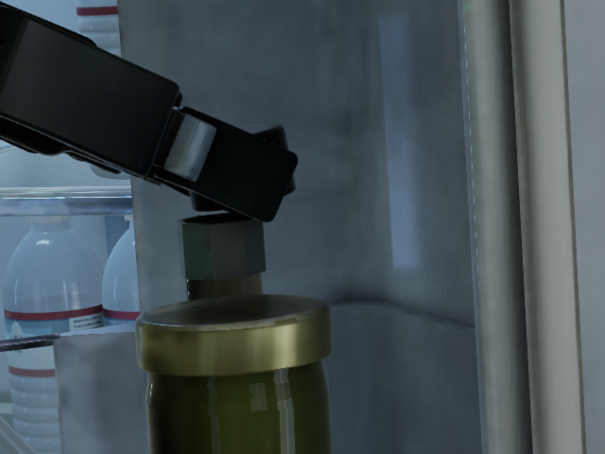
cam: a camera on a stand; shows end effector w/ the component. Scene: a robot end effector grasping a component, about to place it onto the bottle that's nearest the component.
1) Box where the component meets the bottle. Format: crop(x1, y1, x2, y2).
crop(140, 80, 380, 320)
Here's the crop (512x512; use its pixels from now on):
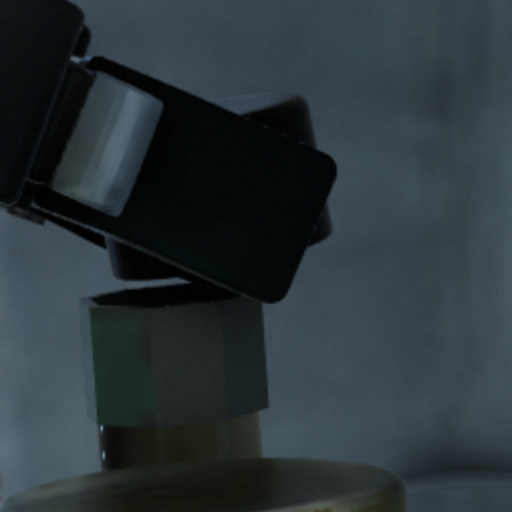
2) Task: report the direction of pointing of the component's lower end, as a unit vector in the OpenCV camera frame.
[0.18, 0.97, 0.14]
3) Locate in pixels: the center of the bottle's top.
(169,294)
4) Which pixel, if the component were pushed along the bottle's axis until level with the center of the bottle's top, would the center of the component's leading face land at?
(225,290)
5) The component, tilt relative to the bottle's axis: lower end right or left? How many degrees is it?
7.3 deg right
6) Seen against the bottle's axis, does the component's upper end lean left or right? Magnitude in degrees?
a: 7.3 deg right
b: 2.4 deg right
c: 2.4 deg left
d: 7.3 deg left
d
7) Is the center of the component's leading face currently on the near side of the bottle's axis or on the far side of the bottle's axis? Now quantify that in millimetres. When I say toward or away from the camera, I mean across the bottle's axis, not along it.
Can't tell exactly from this view: probably between 2.0 mm to the near side and 9.0 mm to the far side. A closer look or another angle would help.
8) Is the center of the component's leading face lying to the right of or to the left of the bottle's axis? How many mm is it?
7.8 mm right
